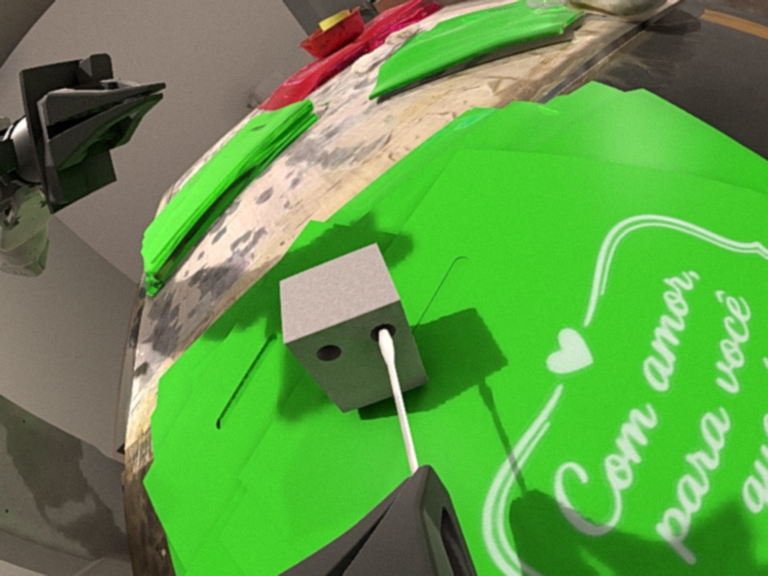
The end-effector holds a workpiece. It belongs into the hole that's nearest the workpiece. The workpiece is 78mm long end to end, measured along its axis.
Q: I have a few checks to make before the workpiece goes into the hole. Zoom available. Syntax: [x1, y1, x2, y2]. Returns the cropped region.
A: [340, 290, 450, 400]
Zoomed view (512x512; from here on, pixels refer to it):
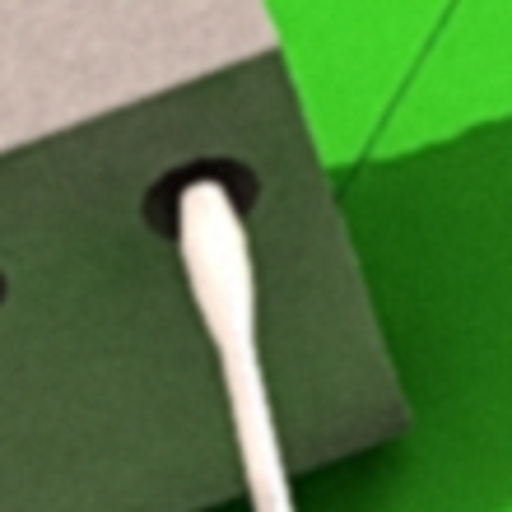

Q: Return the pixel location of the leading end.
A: (200, 185)

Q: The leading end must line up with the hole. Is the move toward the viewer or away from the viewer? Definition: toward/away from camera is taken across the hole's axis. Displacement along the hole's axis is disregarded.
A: away

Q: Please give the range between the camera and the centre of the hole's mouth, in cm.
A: 13.8 cm

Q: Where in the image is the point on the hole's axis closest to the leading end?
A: (206, 215)

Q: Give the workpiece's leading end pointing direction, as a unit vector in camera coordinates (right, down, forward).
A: [-0.17, -0.69, 0.71]

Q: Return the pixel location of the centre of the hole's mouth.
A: (200, 200)

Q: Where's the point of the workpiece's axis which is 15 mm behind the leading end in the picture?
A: (234, 338)

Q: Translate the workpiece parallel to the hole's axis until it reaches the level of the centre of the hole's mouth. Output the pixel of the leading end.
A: (195, 170)

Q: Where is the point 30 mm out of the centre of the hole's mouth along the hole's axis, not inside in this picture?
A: (304, 502)

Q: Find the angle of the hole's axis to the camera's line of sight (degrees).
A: 51°
